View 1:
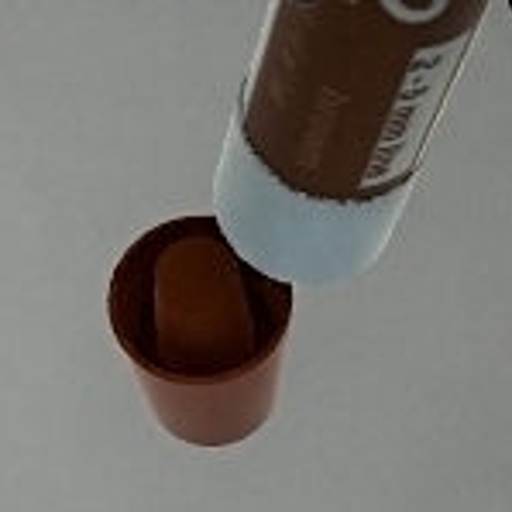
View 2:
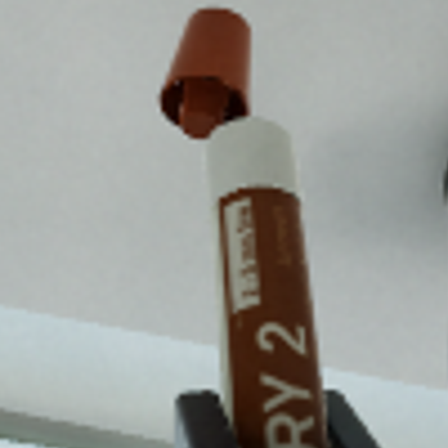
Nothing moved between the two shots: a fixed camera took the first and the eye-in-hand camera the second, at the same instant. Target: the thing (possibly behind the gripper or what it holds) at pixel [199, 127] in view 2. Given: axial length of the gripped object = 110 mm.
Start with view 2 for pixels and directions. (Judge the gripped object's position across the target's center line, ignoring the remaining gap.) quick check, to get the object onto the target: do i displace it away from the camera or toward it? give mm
away from the camera, 4.6 mm
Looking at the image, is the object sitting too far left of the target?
No
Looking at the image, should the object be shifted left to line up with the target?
Yes
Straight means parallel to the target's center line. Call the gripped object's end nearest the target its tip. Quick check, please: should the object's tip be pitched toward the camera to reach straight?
Yes
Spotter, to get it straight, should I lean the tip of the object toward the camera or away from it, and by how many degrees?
Toward the camera, 3°
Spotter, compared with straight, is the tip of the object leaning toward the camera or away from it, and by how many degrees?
Away from the camera, 3°
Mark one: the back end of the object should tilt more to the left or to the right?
left
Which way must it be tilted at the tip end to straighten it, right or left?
right
